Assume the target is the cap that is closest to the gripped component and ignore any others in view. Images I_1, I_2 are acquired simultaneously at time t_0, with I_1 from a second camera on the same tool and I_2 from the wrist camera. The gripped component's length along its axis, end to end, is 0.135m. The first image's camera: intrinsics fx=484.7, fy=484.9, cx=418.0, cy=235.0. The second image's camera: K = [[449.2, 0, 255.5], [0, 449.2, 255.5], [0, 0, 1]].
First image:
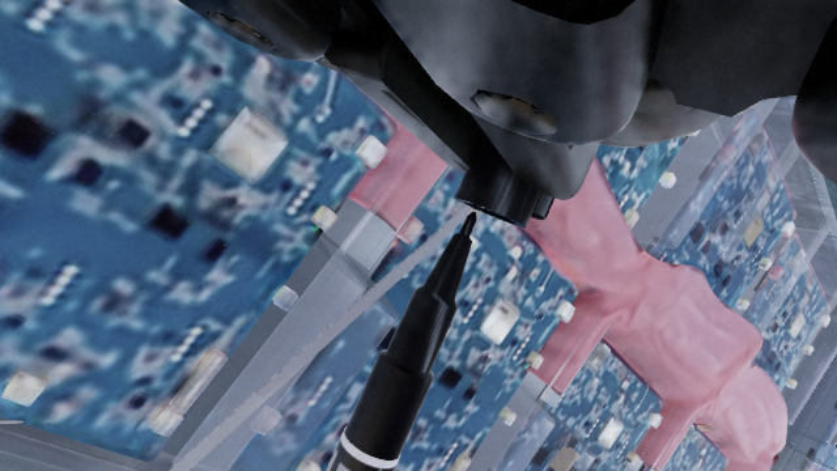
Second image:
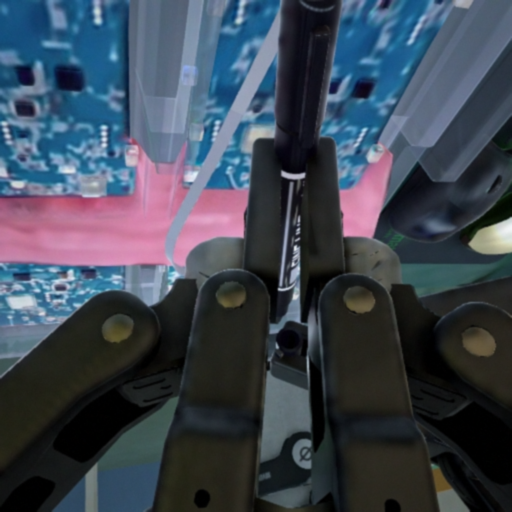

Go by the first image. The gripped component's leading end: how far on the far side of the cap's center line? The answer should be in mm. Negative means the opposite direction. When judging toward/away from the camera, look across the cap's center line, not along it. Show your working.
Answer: The first image: leading end at [474, 211], cap at [490, 212]
The second image: leading end at [276, 323], cap at [289, 339]
Let g be the gap along the axis, d the offset away from the first image's camera, and s the offset to the right in the first image
s ≈ -2.1 mm
In the first image it looks 0.9 mm out along the axis: 1.0 g + 0.09 d = 0.9
In the second image it looks -6.2 mm across the axis (right is positive): -0.88 d - 0.48 s = -6.2
Solving: g = 0.2 mm, d = 8.2 mm
Answer: 8.2
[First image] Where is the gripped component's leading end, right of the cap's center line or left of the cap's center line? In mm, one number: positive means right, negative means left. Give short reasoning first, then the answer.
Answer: Leading end at [474, 211], cap at [490, 212]
Gap along the axis ≈ 0.2 mm
Pushed straight in, it lands at [475, 210]
Its miss has a component of 14.1 px left
Scale that way ≈ 6.7 px/mm
Offset = 14.1 / 6.7 = 2.1 mm
Answer: -2.1
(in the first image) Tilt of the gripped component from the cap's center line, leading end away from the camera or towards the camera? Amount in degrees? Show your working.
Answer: If it were straight, the gripped component would be seen about 86° from end-on
It's seen about 85° from end-on
Its tail end leans 86 - 85 = 1° towards the camera, so its leading end points away from the camera
Answer: away, 1 degree
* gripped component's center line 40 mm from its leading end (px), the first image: [372, 441]
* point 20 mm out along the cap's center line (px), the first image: [433, 341]
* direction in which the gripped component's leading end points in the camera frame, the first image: [0.41, -0.91, -0.01]
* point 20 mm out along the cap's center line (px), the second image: [292, 320]
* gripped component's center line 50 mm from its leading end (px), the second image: [283, 262]
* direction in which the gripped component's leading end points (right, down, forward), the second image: [0.00, 0.51, 0.86]
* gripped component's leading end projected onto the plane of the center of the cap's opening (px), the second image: [276, 323]
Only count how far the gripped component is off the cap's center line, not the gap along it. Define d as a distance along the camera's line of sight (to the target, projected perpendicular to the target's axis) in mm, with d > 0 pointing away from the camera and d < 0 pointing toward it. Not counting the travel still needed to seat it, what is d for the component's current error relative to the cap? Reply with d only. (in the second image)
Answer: 6.1
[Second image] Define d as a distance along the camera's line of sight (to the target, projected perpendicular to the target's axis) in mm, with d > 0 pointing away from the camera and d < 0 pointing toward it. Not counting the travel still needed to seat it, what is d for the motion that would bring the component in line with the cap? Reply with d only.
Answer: -6.1
